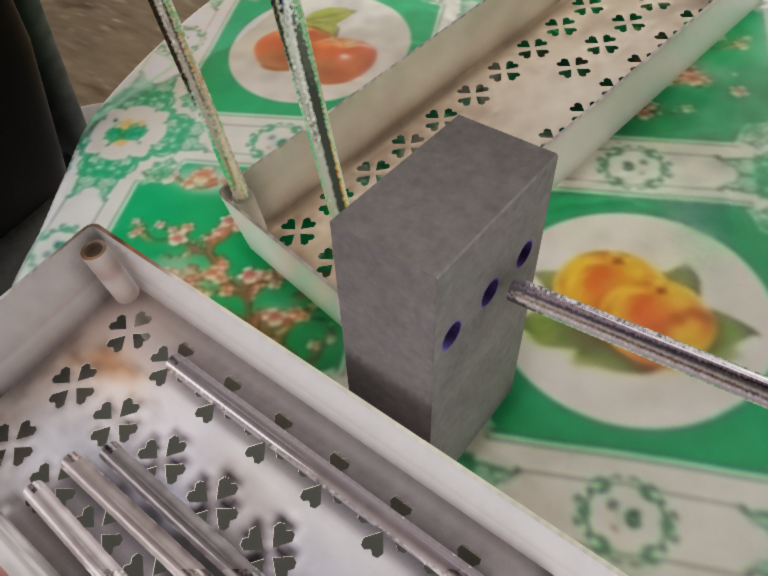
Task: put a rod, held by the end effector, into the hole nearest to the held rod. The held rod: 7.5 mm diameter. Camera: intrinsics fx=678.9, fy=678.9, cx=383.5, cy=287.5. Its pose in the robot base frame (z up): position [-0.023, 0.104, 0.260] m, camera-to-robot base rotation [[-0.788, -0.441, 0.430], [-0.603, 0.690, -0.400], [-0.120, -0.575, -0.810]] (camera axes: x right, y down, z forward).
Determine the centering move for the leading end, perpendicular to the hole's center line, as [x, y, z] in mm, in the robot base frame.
[0.0, 4.8, 0.0]
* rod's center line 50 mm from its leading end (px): [684, 358]
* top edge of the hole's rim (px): [497, 279]
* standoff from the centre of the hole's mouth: 5 mm
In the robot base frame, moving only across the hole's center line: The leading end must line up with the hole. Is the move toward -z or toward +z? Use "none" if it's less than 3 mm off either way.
none
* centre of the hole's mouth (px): [489, 292]
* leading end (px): [512, 288]
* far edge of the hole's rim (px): [494, 294]
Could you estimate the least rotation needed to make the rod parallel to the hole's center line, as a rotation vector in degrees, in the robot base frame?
[0, -3, -4]
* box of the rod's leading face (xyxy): [506, 277, 518, 300]
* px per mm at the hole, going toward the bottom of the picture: 3.4
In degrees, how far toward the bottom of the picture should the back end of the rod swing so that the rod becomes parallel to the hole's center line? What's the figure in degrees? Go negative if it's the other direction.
5
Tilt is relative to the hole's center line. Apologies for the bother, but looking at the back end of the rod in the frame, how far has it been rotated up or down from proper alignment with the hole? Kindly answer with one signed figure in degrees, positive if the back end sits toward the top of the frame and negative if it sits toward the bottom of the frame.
+5°
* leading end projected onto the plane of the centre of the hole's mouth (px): [498, 281]
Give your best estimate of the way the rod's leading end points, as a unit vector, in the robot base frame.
[1.00, 0.07, -0.05]
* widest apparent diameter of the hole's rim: 30 px
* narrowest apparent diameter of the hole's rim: 9 px
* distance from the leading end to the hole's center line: 5 mm
